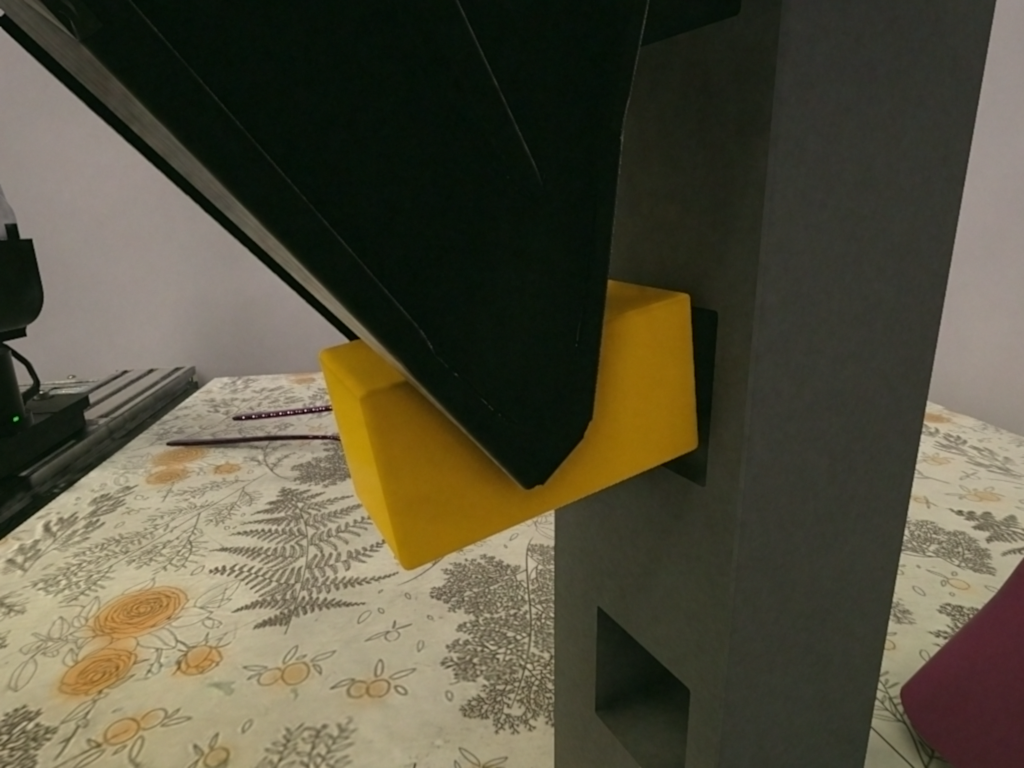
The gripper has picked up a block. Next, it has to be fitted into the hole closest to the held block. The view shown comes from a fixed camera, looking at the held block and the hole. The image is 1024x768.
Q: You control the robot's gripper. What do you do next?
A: Swing the block's tail end 8.1° up in the image and 3.5° towards the camera, pivoting on its leading end. Shift the block 4.5 mm down in the image and 4.1 mm away from the camera. Then push it straight in.
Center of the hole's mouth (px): (651, 381)
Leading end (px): (644, 356)
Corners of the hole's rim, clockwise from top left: (604, 289), (718, 311), (705, 488), (601, 434)
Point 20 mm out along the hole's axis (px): (554, 399)
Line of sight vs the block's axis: 55.3°
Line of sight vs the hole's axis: 51.4°
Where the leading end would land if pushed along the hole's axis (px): (661, 353)
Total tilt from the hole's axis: 8.9°
